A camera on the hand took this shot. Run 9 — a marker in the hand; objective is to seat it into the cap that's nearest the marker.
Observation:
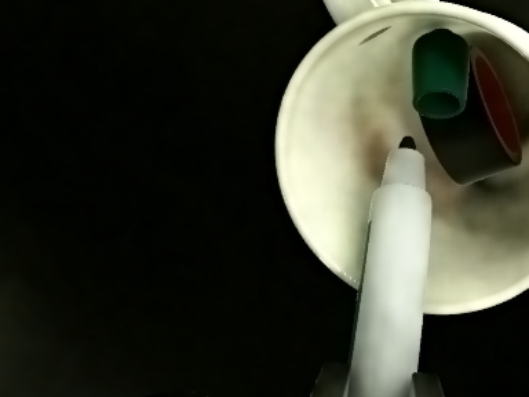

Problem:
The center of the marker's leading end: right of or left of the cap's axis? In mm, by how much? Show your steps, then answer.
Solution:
Leading end at [408, 138], cap at [438, 104]
Gap along the axis ≈ 9.9 mm
Pushed straight in, it lands at [411, 111]
Its miss has a component of 27.1 px left
Scale that way ≈ 3.21 px/mm
Offset = 27.1 / 3.21 = 8.4 mm
=> 8.4 mm left
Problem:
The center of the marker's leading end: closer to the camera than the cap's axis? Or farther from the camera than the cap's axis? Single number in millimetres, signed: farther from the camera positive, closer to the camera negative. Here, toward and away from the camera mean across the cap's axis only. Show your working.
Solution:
Leading end at [408, 138], cap at [438, 104]
Gap along the axis ≈ 9.9 mm
Pushed straight in, it lands at [411, 111]
Its miss has a component of 9.6 px farther from the camera
Scale that way ≈ 1.85 px/mm
Offset = 9.6 / 1.85 = 5.2 mm
=> +5.2
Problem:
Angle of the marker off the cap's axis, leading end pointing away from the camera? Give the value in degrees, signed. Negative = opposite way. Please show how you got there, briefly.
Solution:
If it were straight, the marker would be seen about 58° from end-on
It's seen about 55° from end-on
Its rear end leans 58 - 55 = 3° closer to the camera, so its leading end points farther from the camera
=> +3
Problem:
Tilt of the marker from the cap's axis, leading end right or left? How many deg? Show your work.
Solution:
Leading end at [408, 138]
50 mm back along its center line: [391, 292]
If it were straight, that would be at [388, 294]
The difference has a component of 3.1 px right
At about 3.73 px/mm, that's 3.1 / 3.73 = 0.8 mm
Its rear end leans asin(0.8 / 50) = 1° that way, so its leading end points left
=> 1° left
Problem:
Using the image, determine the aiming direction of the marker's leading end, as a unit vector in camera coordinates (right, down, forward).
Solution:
[0.16, -0.81, 0.56]
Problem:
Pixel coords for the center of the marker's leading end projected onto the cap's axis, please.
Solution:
[436, 131]
